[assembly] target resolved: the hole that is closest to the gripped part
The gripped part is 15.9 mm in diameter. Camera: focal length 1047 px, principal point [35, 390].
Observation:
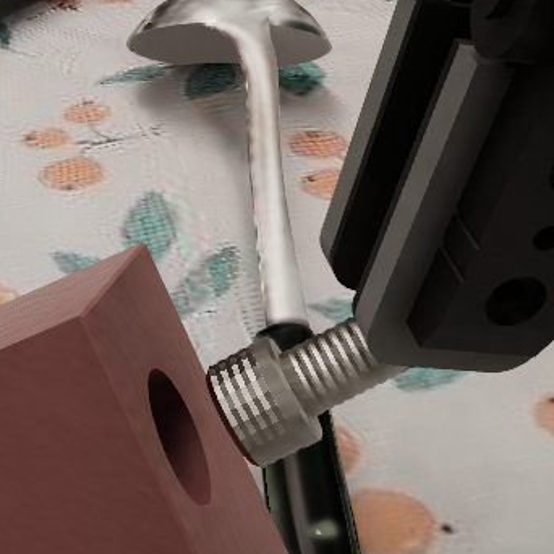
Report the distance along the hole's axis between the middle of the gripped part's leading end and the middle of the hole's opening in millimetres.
7.8 mm
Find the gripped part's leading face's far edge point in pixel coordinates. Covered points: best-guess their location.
[239, 416]
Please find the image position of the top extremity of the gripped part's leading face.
[203, 368]
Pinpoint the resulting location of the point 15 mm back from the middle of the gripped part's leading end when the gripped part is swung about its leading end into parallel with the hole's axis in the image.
[335, 381]
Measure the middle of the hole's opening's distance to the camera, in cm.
15.0 cm
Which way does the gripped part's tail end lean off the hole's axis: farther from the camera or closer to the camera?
farther
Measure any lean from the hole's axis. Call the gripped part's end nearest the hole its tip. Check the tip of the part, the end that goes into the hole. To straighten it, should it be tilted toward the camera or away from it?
Away from it
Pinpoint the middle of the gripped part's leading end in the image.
[230, 419]
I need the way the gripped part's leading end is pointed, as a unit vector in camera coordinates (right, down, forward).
[-0.83, 0.46, 0.31]
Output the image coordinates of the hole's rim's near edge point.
[161, 443]
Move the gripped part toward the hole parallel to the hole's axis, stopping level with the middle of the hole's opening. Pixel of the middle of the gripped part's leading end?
[180, 438]
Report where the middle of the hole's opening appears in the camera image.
[180, 436]
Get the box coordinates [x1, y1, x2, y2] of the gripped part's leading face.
[202, 368, 259, 471]
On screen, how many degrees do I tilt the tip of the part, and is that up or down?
7°, up
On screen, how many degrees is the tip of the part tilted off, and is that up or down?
7°, down
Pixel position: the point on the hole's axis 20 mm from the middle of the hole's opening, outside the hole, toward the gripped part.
[315, 387]
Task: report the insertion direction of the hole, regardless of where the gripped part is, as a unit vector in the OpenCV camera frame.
[-0.86, 0.35, 0.36]
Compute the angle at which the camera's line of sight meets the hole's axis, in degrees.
75 degrees
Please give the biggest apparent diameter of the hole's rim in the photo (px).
148 px
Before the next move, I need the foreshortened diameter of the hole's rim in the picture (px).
38 px
